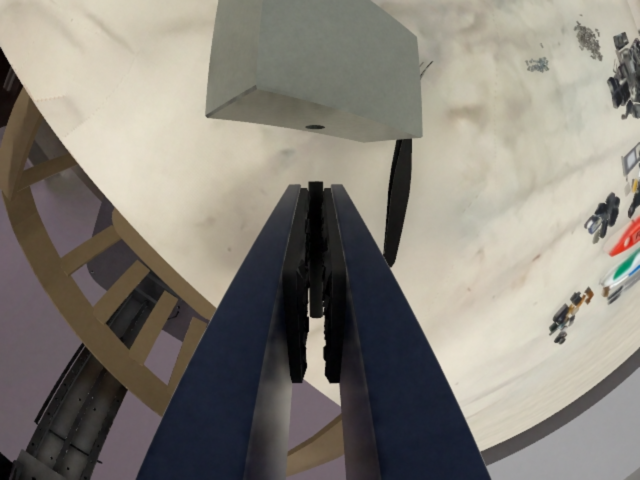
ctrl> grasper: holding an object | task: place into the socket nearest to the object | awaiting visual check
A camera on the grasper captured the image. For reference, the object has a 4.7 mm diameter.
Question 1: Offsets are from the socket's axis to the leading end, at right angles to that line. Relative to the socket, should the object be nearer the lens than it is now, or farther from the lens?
Nearer
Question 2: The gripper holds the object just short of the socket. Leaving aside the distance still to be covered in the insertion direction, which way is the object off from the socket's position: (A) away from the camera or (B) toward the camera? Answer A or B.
A
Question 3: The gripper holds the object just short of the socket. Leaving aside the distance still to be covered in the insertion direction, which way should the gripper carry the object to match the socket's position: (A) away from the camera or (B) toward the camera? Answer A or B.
B
